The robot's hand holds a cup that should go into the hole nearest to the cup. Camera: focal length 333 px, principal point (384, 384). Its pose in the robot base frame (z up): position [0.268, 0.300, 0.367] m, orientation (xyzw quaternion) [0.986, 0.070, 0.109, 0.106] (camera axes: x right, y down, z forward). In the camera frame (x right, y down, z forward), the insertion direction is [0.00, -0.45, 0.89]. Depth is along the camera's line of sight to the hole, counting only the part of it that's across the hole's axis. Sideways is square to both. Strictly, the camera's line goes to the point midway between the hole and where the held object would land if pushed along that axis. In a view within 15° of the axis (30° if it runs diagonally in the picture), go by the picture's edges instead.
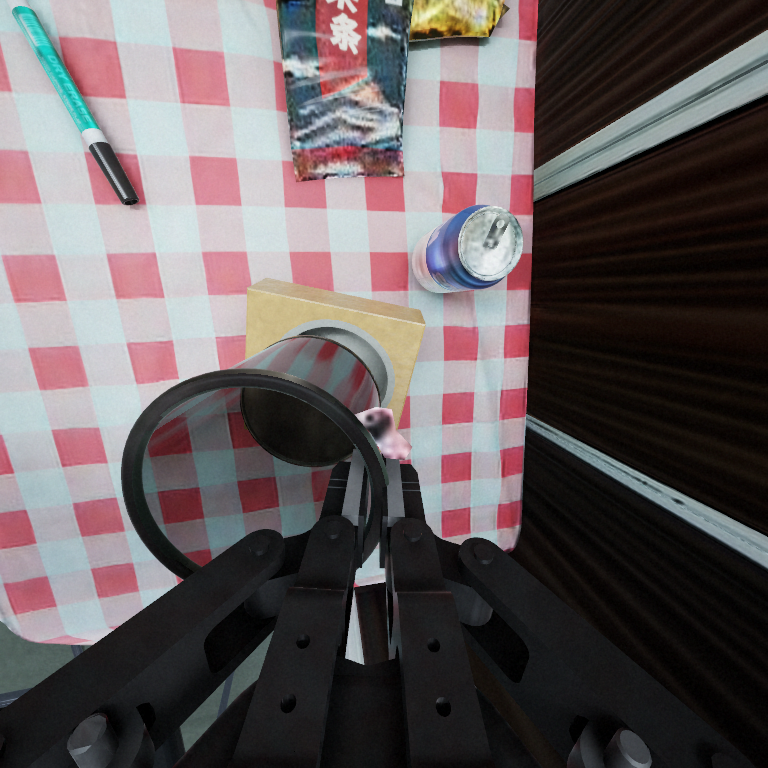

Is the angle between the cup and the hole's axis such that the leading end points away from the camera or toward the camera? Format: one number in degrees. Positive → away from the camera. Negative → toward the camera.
9.8

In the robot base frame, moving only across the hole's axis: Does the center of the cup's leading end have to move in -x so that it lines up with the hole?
No

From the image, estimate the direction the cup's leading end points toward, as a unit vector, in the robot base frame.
[0.19, 0.08, -0.98]

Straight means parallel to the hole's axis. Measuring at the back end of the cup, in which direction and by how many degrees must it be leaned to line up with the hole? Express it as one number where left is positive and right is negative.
-3.6°

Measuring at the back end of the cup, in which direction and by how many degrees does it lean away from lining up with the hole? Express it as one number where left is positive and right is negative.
+3.6°

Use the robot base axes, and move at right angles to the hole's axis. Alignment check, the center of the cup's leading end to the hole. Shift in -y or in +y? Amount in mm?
13.5 mm -y

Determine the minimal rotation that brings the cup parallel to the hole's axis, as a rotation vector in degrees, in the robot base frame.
[10, 2, 2]

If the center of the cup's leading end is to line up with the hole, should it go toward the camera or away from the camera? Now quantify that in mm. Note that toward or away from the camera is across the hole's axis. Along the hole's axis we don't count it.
12.6 mm away

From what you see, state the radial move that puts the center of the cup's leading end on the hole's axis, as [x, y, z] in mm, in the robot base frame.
[5.4, -13.5, -2.8]

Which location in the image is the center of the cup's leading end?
(311, 403)

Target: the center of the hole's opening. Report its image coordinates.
(331, 381)

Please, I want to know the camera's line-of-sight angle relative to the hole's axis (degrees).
27.6

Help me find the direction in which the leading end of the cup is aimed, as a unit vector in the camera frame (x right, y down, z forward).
[0.00, -0.28, 0.96]

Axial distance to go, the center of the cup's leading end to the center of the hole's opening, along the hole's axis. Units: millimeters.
61.2 mm

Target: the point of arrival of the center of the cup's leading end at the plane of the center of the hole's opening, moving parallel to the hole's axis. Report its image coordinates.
(327, 364)

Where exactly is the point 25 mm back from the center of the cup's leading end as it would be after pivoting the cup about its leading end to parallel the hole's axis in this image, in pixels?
(302, 426)

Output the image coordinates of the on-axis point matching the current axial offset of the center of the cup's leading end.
(318, 423)
